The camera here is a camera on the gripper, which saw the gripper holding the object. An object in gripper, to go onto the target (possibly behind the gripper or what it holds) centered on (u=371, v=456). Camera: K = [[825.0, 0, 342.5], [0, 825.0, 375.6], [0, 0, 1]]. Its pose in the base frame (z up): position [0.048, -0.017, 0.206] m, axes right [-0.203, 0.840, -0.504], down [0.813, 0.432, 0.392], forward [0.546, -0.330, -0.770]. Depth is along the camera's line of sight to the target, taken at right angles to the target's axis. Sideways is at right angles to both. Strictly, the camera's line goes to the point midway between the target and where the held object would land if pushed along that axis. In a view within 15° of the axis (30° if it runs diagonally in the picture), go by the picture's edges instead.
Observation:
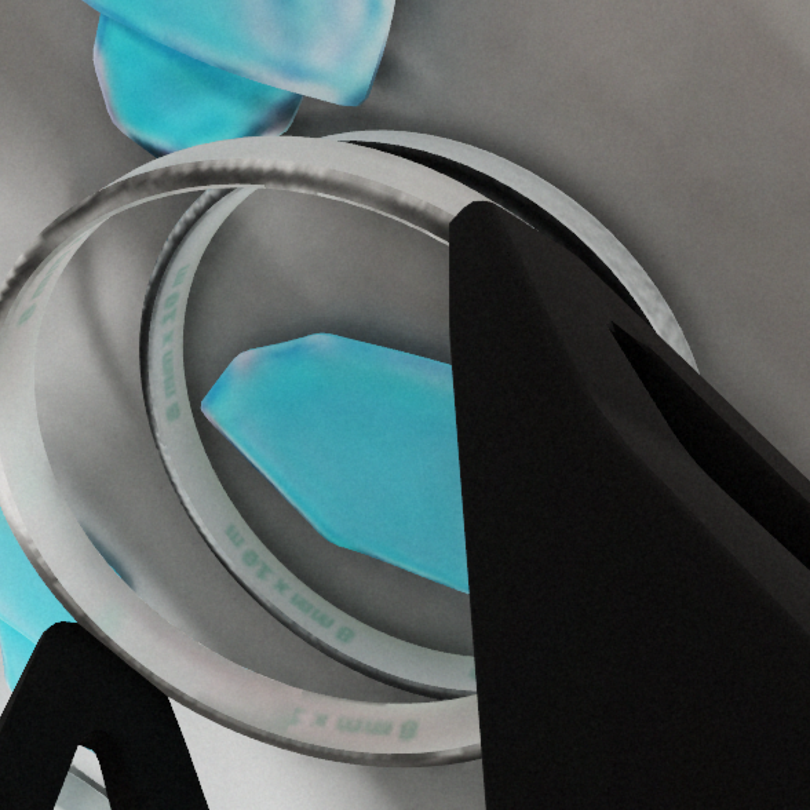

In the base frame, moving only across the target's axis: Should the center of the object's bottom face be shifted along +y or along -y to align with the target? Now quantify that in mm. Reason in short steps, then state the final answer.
Move down in the image ≈ 3.4 mm, along [0.41, 0.91, 0.00]
Move farther from the camera ≈ -0.3 mm, along [0.91, -0.41, 0.00]
y: 3.4 × 0.91 + -0.3 × -0.41 = 3.2 mm
Final answer: 3.2 mm +y

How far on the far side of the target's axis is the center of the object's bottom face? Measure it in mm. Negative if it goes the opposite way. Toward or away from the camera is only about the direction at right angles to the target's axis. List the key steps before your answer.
Leading end at (310, 477), target at (371, 456)
Gap along the axis ≈ 10.5 mm
Pushed straight on, it lands at (352, 439)
Its miss has a component of 1.6 px farther from the camera
Scale that way ≈ 5.59 px/mm
Offset = 1.6 / 5.59 = 0.3 mm
Final answer: 0.3

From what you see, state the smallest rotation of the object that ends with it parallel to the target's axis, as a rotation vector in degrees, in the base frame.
[14, 0, 0]

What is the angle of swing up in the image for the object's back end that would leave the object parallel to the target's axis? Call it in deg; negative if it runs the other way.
12

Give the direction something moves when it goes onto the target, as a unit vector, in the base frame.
[0.00, 0.00, -1.00]

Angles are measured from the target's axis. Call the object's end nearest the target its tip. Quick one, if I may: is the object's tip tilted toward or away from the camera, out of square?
Away

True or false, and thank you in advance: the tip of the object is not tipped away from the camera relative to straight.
False
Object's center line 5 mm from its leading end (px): (297, 501)
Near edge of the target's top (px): (594, 251)
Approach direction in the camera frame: [0.50, -0.39, 0.77]
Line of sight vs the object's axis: 41 degrees
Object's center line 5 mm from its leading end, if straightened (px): (288, 497)
